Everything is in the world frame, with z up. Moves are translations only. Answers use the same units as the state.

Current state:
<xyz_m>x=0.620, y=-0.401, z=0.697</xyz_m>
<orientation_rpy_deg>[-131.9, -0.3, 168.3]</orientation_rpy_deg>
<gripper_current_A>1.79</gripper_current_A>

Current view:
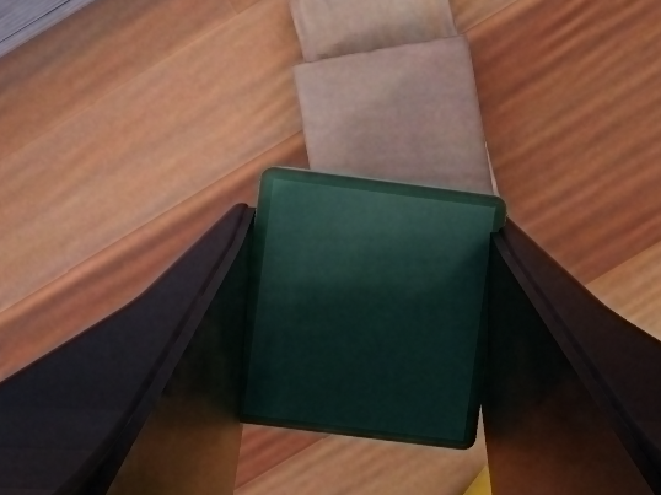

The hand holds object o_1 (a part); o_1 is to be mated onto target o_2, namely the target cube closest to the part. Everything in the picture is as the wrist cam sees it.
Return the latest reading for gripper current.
1.79 A
